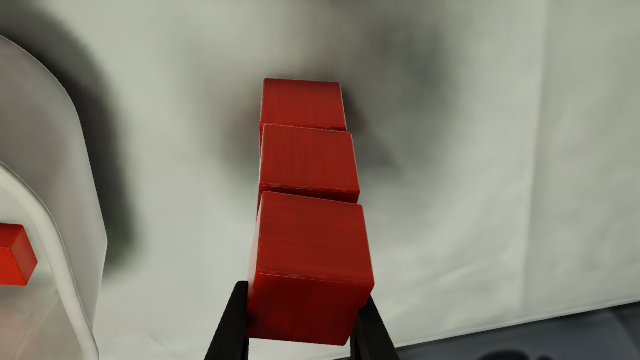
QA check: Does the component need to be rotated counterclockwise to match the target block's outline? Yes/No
Yes
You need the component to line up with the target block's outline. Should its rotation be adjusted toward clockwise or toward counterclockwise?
It should be adjusted toward counterclockwise.
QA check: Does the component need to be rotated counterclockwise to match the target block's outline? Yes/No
Yes
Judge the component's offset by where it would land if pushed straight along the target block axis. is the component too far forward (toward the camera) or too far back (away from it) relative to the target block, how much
too far back, 1.6 mm
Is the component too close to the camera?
No.
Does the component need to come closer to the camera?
Yes.
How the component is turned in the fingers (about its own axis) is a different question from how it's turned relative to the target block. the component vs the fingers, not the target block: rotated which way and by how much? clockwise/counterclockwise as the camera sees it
clockwise, 10°
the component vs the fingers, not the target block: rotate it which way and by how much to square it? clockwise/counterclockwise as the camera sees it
counterclockwise, 10°
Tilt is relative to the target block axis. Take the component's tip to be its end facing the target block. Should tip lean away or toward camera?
toward
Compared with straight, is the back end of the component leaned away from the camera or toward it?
Toward the camera
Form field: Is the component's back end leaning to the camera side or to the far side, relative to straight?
The back end leans 3° to the camera side.
